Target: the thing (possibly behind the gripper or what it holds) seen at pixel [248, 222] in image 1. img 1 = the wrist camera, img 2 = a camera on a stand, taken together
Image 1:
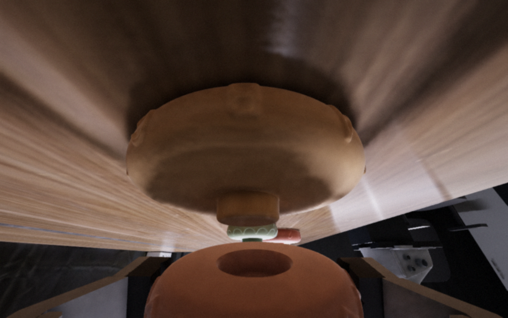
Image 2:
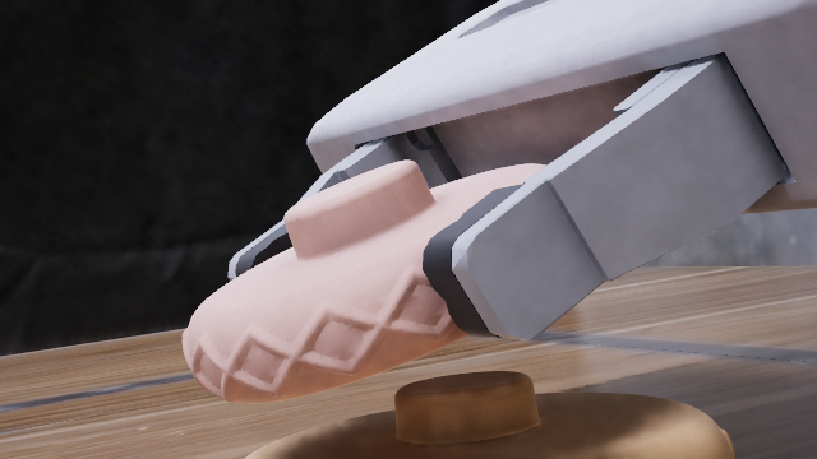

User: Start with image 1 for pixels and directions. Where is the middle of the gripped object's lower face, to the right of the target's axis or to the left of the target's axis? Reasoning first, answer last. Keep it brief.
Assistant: Leading end at [254, 260], target at [248, 222]
Gap along the axis ≈ 13.4 mm
Pushed straight on, it lands at [253, 226]
Its miss has a component of 5.9 px right
Scale that way ≈ 2.27 px/mm
Offset = 5.9 / 2.27 = 2.6 mm
=> right
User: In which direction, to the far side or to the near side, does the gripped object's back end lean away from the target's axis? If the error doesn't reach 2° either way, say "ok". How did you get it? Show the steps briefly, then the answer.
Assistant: If it were straight, the gripped object would be seen about 90° from end-on
It's seen about 108° from end-on
Its back end leans 108 - 90 = 18° to the far side, so its leading end points to the near side
=> far side
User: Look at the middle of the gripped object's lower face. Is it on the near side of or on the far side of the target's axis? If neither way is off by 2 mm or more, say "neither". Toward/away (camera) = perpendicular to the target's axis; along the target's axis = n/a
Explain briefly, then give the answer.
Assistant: Image 1: leading end at [254, 260], target at [248, 222]
Image 2: leading end at [404, 319], target at [462, 381]
Let g be the gap along the axis, d the offset away from image 1's camera, and s the offset to the right in image 1
s ≈ 2.6 mm
In image 1 it looks 15.2 mm out along the axis: 0.98 g + 0.18 d = 15.2
In image 2 it looks -9.1 mm across the axis (right is positive): -0.9 d + 0.44 s = -9.1
Solving: g = 13.4 mm, d = 11.4 mm
=> far side
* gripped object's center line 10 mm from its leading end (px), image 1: [254, 287]
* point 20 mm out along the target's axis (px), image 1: [247, 283]
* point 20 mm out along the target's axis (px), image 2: [449, 274]
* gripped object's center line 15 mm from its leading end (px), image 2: [372, 243]
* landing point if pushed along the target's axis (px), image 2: [413, 392]
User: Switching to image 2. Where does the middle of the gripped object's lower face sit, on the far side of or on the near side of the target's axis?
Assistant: near side
